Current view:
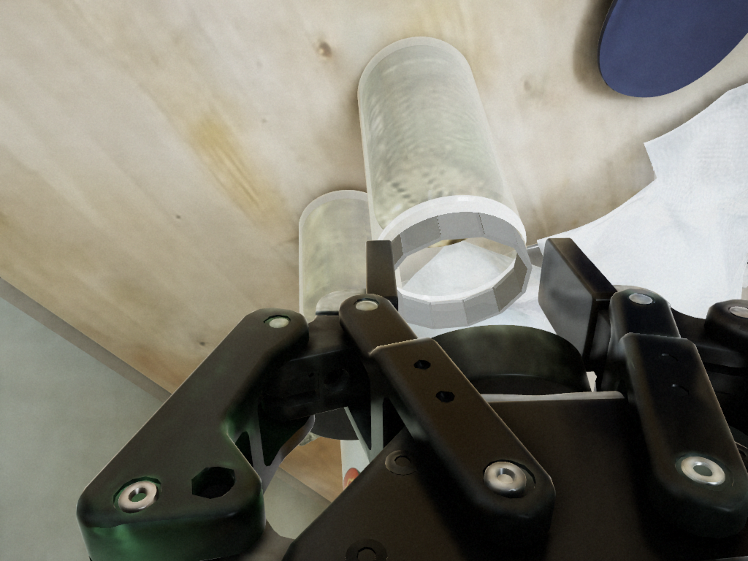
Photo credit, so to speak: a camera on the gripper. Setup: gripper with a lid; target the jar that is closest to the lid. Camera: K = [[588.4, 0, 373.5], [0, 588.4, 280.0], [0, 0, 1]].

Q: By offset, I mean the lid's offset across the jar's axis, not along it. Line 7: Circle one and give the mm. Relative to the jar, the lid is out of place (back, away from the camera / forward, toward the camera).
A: Forward, toward the camera, 2 mm

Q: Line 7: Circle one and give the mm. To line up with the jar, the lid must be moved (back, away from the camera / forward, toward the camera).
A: Back, away from the camera, 2 mm

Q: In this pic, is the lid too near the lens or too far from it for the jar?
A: Too near

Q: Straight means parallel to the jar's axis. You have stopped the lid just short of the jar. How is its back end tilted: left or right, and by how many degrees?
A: Left, 3.6°

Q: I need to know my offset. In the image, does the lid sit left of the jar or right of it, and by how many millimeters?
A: Right of it, 1 mm

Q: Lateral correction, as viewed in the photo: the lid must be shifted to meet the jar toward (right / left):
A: Left

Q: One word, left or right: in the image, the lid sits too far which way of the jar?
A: right
